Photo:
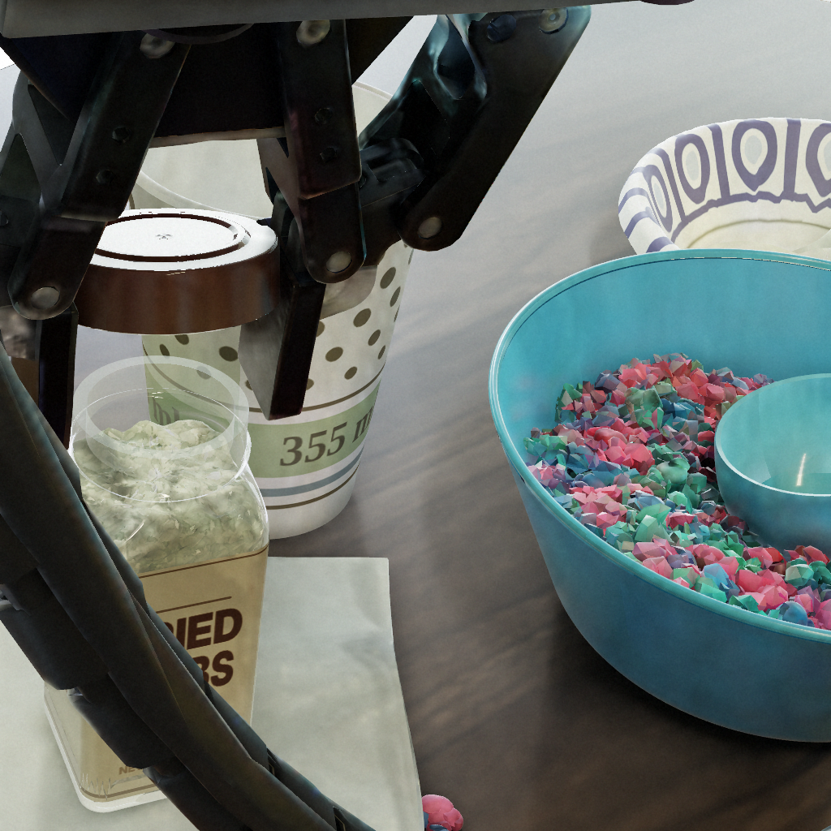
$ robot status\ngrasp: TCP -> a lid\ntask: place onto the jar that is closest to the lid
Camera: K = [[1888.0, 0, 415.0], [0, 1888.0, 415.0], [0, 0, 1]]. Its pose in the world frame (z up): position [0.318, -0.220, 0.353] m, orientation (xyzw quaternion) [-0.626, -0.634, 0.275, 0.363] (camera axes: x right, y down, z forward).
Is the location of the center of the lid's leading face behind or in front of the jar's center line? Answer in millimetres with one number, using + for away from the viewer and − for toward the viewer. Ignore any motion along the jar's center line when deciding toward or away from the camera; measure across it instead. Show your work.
Lower end at [165, 298], jar at [161, 405]
Gap along the axis ≈ 40.7 mm
Pushed straight on, it lands at [157, 463]
Its miss has a component of 57.9 px toward the viewer
Scale that way ≈ 2.85 px/mm
Offset = 57.9 / 2.85 = 20.3 mm
So: -20.3
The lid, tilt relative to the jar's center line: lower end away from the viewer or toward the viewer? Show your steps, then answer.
If it were straight, the lid would be seen about 57° from end-on
It's seen about 72° from end-on
Its back end leans 72 - 57 = 15° away from the viewer, so its lower end points toward the viewer
So: toward
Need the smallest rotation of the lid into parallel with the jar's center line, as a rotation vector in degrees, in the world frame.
[-4, 15, 0]
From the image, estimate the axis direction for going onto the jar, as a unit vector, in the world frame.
[0.00, 0.00, -1.00]
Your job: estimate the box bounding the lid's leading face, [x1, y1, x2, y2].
[48, 265, 279, 335]
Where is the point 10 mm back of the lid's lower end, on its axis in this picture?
[163, 249]
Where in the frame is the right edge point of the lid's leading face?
[280, 297]
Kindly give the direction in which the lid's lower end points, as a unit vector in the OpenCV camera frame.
[-0.02, 0.93, 0.37]
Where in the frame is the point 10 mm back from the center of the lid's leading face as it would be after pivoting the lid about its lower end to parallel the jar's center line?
[167, 254]
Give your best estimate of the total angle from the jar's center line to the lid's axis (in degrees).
15°
